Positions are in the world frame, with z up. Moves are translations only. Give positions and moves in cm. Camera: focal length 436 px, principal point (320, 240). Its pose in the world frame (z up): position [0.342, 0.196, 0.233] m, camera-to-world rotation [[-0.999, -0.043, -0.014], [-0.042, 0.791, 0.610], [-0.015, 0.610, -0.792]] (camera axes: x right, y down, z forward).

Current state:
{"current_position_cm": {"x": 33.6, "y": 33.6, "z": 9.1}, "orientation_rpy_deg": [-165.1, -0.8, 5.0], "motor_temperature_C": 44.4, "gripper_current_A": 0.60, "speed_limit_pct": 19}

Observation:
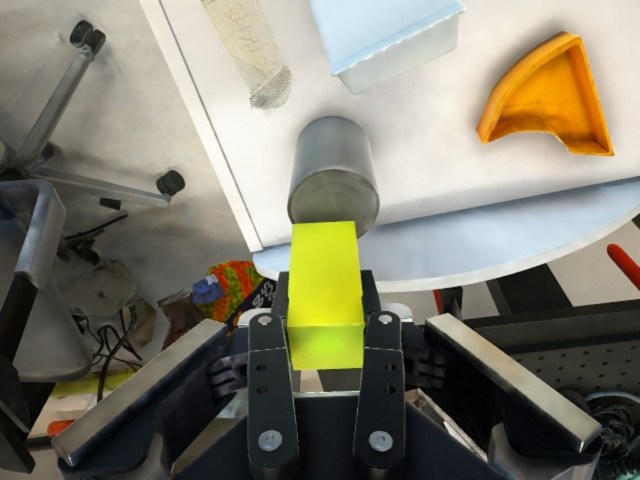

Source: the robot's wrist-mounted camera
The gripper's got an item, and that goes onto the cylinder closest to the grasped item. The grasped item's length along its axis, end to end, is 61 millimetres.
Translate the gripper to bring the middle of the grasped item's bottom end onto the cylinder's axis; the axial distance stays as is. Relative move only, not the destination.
{"x": -0.3, "y": -2.0, "z": 0.0}
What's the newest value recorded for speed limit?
19%
